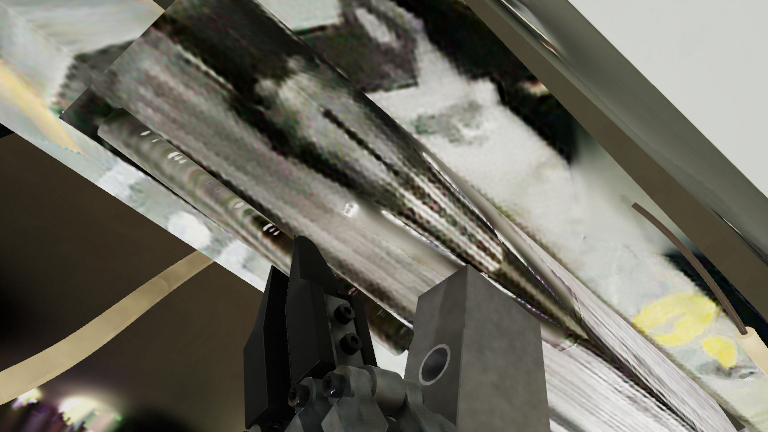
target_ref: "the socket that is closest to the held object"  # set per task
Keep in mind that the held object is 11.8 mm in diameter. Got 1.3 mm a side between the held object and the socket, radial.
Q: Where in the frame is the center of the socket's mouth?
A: (434, 364)

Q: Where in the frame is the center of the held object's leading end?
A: (403, 342)

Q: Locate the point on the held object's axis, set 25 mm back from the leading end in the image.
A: (353, 304)

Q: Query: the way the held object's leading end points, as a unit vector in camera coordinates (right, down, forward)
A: [0.76, 0.62, 0.20]

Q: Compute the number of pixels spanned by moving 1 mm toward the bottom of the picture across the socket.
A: 2.6

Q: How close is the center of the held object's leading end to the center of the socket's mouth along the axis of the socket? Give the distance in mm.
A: 14.3 mm

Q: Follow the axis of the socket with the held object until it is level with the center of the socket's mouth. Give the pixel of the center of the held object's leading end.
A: (430, 362)

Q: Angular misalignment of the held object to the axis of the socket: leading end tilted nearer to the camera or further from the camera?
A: nearer

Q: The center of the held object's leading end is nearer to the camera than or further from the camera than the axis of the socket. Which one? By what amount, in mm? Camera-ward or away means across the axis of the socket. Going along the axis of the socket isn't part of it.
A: 3.1 mm further

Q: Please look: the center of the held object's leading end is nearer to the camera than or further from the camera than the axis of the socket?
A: further

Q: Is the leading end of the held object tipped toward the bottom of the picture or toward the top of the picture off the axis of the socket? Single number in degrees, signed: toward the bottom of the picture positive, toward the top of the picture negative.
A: 1
